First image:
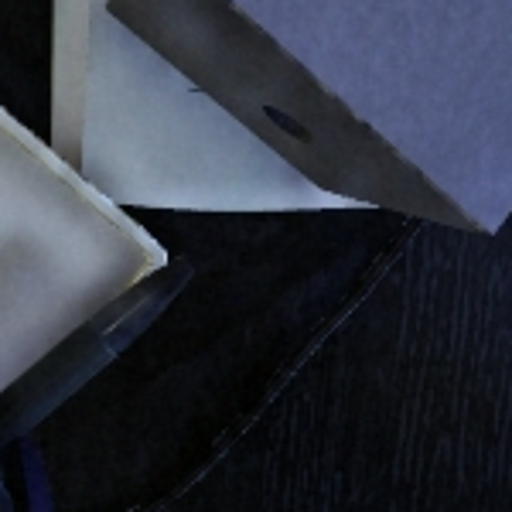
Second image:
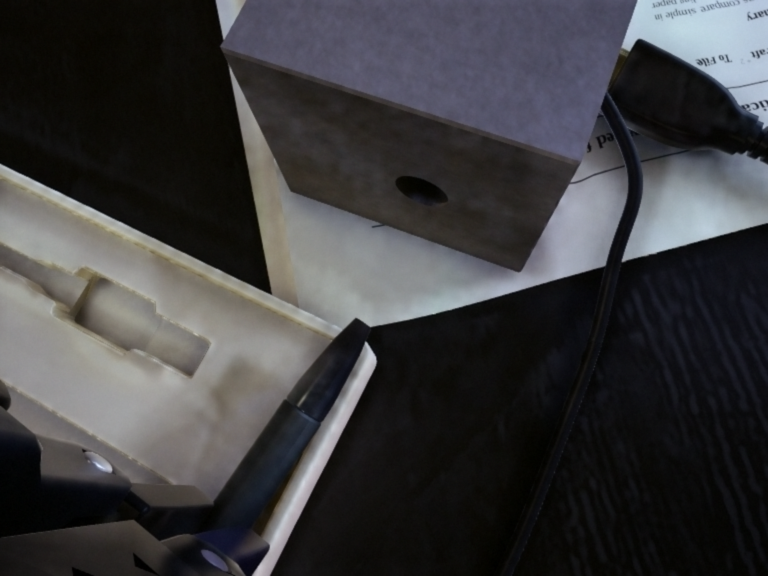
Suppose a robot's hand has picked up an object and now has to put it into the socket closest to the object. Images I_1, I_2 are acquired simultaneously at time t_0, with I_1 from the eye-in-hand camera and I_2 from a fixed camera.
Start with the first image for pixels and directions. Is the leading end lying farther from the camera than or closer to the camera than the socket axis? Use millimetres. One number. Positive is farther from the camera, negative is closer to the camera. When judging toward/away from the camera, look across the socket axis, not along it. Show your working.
The first image: leading end at (189, 262), socket at (289, 125)
The second image: leading end at (363, 322), socket at (421, 191)
Let g be the gap along the axis, d the offset away from the first image's camera, and s the offset to the right in the first image
s ≈ 0.3 mm
In the first image it looks 31.6 mm out along the axis: 0.98 g + 0.22 d = 31.6
In the second image it looks -0.6 mm across the axis (right is positive): 0.5 d + 0.86 s = -0.6
Solving: g = 32.6 mm, d = -1.7 mm
=> -1.7
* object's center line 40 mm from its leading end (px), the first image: (29, 398)
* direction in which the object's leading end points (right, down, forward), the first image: [0.76, -0.65, 0.00]
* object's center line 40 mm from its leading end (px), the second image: (249, 489)
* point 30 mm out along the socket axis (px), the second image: (370, 313)
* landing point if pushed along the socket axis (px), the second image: (420, 188)
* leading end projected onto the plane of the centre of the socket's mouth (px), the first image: (291, 125)

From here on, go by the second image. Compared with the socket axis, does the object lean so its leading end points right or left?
right
